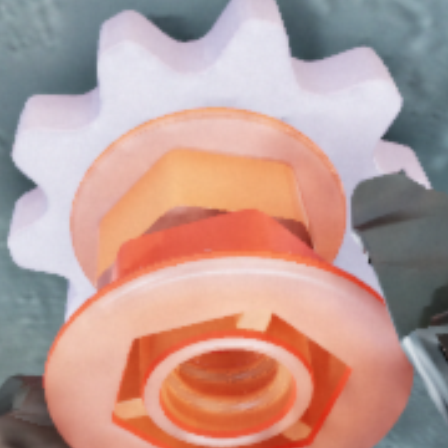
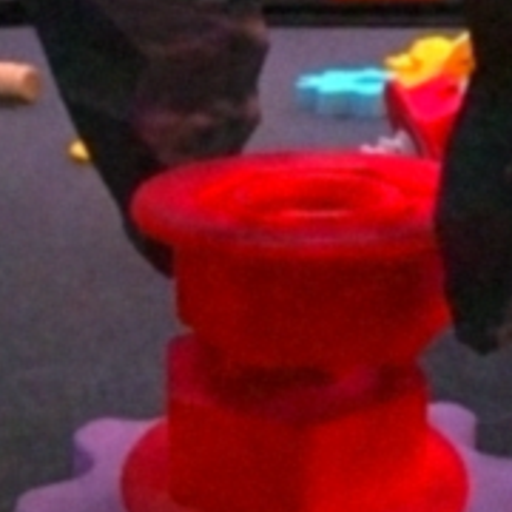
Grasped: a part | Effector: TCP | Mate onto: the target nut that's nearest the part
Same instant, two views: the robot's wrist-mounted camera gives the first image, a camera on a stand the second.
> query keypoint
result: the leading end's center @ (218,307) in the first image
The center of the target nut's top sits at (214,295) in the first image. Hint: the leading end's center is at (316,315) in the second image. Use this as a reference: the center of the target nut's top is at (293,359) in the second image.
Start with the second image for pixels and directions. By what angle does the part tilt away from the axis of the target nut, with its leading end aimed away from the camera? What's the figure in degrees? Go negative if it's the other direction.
0
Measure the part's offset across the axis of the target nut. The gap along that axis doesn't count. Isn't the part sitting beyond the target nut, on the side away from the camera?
Yes
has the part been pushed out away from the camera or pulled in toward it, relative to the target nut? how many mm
pushed out away from the camera, 0.7 mm
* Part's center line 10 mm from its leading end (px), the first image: (226,378)
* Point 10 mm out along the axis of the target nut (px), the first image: (221,361)
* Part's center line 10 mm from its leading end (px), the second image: (316,216)
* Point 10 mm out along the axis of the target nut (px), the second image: (291,263)
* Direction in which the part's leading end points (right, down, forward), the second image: [0.02, 0.97, 0.25]
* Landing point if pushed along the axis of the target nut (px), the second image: (316,357)
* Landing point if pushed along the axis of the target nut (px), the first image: (215,280)
